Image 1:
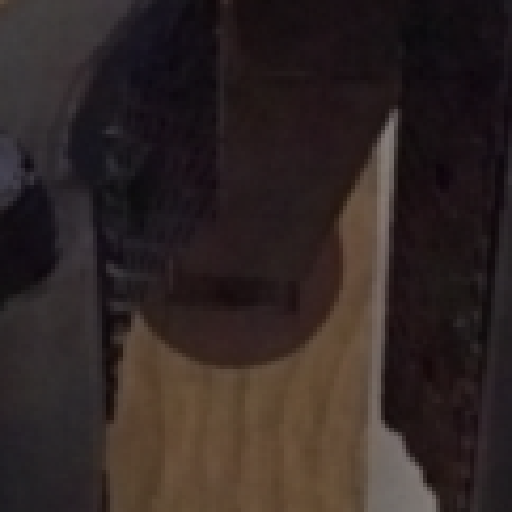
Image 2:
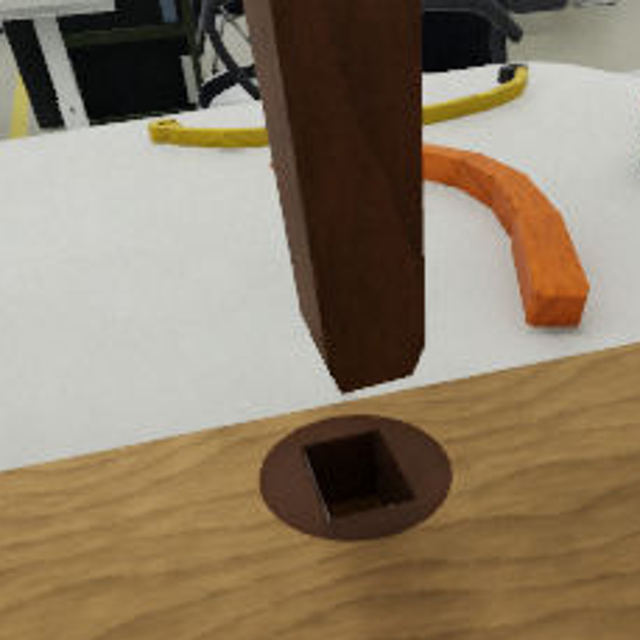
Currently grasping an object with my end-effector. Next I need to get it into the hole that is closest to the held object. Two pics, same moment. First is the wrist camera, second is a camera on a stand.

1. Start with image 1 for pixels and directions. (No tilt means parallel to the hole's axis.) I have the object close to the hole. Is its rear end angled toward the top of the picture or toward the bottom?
Top
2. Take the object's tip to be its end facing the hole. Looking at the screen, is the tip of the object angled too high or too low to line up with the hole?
Too low
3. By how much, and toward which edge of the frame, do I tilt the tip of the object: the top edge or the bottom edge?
4° toward the top edge
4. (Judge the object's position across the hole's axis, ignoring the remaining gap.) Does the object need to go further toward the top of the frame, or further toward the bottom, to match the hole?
Further toward the top
